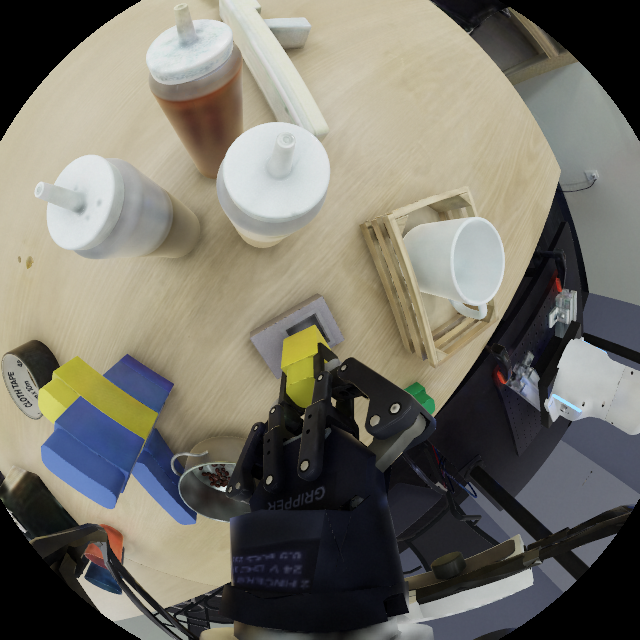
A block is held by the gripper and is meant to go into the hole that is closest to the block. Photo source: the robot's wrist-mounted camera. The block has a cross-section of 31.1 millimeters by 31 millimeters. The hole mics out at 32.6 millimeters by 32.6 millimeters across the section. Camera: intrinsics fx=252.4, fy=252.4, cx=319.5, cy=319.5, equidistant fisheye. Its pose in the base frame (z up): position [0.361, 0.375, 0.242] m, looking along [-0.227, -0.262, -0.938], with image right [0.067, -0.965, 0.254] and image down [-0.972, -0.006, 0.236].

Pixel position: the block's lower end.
(307, 345)
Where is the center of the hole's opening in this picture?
(308, 336)
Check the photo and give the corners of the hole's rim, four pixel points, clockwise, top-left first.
(285, 330), (315, 312), (330, 341), (301, 358)
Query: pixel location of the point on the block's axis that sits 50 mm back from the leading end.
(309, 385)
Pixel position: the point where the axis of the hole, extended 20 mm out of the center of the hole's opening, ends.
(313, 342)
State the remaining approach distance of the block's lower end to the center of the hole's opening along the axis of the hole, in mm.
Unclear from this far: probably 5 to 30 mm. A closer look would help.
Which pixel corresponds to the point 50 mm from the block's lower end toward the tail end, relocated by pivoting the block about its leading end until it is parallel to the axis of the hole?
(322, 368)
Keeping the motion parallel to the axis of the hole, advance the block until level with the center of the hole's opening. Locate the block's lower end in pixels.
(303, 338)
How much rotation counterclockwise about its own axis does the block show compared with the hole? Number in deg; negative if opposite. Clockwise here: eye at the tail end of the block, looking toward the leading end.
2.4
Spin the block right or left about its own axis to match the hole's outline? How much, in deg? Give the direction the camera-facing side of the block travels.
right, 2.4°
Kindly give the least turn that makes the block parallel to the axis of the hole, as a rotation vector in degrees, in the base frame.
[10, 17, 0]
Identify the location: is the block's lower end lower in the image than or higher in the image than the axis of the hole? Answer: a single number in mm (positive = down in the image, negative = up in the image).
2.1
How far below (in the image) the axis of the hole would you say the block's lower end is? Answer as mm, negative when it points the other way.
2.1
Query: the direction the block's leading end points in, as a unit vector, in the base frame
[0.29, -0.17, -0.94]
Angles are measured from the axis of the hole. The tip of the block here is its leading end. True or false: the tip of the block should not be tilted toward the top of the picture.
True
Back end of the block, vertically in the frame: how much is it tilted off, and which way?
15.9°, down
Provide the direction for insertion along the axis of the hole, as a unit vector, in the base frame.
[0.00, 0.00, -1.00]
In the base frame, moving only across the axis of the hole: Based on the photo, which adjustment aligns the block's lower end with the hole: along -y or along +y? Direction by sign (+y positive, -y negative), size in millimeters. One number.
-4.6
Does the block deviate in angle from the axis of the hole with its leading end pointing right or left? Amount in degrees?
right, 10.6°
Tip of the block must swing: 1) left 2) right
1
